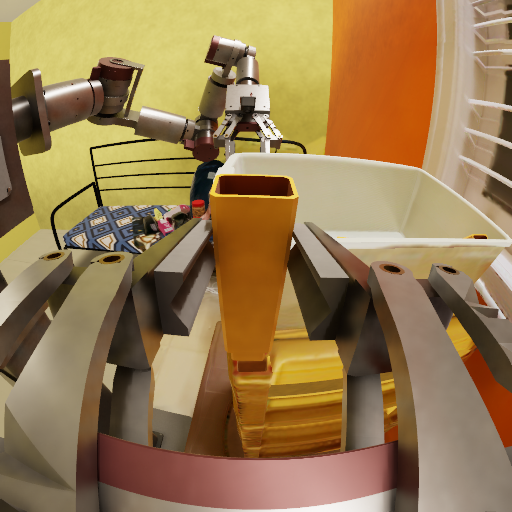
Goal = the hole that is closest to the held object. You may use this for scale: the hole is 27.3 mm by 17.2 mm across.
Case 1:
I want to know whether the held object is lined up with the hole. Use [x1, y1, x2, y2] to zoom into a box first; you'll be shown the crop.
[140, 220, 310, 390]
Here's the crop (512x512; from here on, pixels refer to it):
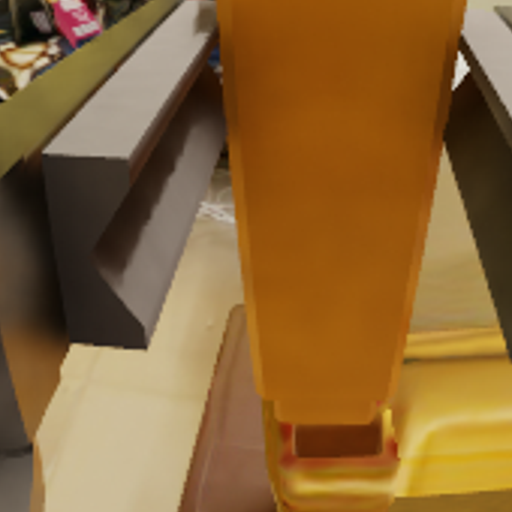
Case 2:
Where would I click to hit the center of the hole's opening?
(338, 433)
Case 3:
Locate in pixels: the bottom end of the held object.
(324, 397)
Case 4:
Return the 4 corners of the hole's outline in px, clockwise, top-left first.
(293, 411), (380, 409), (385, 456), (292, 458)
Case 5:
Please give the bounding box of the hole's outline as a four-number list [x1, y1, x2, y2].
[292, 409, 385, 458]
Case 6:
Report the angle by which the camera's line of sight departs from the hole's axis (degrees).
31 deg
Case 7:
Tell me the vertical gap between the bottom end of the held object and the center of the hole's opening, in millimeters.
30.1 mm
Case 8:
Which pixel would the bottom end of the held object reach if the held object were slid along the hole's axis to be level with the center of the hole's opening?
(325, 452)
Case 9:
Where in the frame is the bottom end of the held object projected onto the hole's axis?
(339, 377)
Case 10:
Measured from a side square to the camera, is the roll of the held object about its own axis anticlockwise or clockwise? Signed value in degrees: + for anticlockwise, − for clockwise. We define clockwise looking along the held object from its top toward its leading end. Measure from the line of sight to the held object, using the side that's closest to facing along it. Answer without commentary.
1
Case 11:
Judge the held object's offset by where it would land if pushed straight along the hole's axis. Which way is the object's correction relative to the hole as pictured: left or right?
Right
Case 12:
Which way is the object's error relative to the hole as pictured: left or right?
Left
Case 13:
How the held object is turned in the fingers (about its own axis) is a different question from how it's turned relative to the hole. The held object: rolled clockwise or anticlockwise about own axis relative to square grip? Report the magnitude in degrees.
Anticlockwise, 1 deg
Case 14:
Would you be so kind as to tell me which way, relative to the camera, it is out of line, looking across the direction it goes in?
Toward the camera
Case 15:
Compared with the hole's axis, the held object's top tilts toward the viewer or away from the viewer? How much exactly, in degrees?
Toward, 7 deg
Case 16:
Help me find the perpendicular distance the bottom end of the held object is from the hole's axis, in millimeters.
7.6 mm
